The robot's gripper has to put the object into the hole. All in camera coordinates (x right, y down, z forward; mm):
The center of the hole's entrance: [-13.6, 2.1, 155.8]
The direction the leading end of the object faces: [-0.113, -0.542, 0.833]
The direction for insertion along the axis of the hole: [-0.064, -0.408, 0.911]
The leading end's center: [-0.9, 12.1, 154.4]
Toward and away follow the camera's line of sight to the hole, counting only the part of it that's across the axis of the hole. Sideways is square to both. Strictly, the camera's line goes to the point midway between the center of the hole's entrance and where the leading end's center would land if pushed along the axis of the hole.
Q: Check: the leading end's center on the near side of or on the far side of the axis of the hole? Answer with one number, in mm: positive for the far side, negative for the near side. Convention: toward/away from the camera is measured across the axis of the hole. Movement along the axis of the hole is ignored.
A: 9
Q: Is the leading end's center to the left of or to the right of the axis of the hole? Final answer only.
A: right
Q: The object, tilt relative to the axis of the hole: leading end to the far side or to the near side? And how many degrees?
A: 9° to the near side
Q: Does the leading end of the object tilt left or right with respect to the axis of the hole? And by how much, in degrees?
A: 3° left
